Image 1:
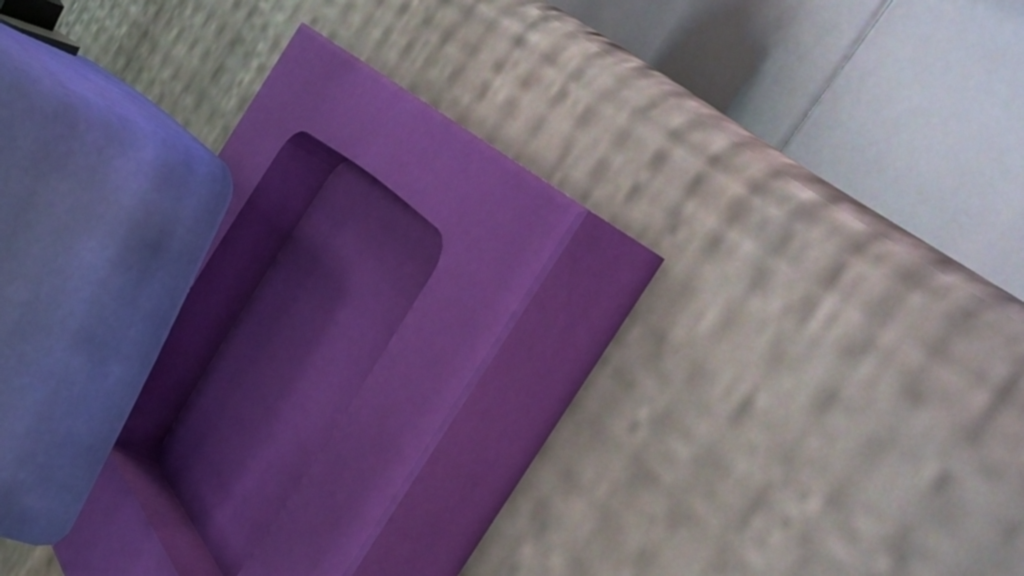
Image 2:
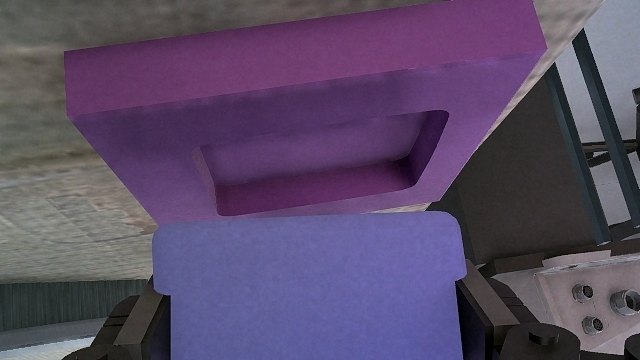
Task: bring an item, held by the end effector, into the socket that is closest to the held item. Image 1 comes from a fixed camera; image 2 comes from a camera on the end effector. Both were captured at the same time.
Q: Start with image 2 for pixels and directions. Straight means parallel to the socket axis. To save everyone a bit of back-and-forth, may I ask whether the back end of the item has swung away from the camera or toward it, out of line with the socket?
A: Away
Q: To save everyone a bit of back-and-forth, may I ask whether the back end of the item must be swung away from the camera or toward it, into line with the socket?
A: Toward
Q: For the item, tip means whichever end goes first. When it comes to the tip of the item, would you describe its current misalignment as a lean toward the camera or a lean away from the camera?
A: Toward
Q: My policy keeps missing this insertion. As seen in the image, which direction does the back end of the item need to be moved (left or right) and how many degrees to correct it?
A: Right, 7 degrees
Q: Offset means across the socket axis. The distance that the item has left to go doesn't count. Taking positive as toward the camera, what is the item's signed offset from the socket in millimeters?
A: +20.5 mm
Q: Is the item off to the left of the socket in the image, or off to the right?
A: It's off to the left.
